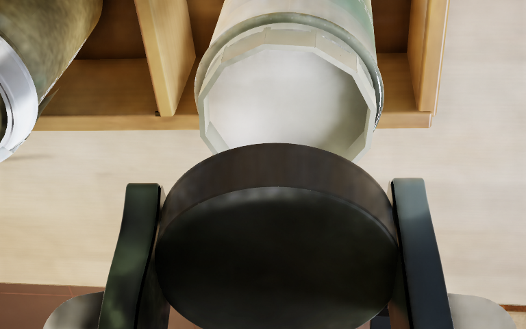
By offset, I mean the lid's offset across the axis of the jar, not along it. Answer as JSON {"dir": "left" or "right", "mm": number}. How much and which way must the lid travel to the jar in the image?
{"dir": "left", "mm": 0.7}

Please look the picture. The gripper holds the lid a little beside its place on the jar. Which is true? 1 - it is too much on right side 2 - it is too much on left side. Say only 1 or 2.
1

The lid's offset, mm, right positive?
0.7 mm

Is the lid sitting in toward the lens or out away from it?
out

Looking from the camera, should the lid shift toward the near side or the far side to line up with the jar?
Near side

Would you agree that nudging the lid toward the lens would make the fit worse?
No

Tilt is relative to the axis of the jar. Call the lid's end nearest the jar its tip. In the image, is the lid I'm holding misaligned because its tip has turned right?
No

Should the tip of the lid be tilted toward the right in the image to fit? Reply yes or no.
yes

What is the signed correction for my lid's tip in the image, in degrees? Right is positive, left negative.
3.7°
